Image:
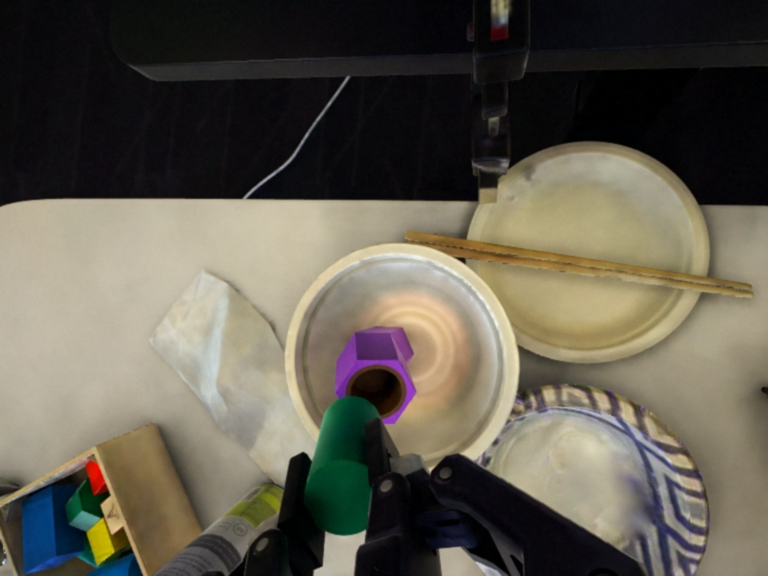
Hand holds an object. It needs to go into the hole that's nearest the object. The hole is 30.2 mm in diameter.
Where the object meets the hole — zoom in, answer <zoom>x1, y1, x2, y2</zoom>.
<zoom>240, 346, 470, 576</zoom>
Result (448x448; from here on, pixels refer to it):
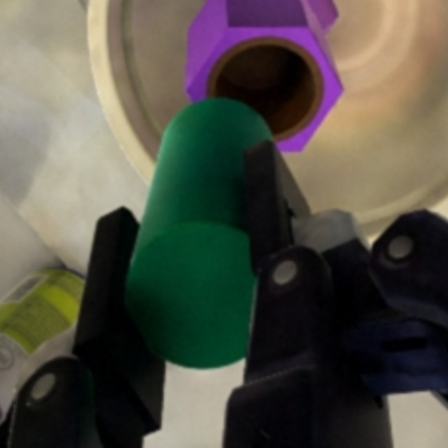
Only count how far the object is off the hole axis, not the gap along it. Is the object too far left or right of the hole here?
left
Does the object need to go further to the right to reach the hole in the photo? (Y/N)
Y
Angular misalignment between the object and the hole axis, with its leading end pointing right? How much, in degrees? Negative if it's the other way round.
2.5
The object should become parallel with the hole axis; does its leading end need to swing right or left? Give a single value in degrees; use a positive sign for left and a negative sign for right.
2.5
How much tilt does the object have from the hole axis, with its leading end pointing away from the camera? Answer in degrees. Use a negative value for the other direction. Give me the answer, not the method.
7.1
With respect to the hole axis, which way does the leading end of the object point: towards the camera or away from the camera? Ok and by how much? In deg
Away, 7.1 deg
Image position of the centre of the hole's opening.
(265, 91)
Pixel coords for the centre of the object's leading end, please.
(217, 151)
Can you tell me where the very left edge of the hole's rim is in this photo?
(214, 96)
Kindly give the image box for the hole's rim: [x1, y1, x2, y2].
[214, 44, 315, 136]
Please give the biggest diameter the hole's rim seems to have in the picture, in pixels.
101 px
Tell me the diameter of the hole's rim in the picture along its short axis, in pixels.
91 px
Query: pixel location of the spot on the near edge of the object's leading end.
(213, 97)
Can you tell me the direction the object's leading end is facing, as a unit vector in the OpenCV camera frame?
[-0.04, -0.12, 0.99]
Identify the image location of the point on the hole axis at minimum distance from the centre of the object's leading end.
(274, 148)
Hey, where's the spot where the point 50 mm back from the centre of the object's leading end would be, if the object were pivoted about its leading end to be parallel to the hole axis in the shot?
(221, 294)
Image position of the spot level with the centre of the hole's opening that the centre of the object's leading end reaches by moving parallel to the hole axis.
(216, 93)
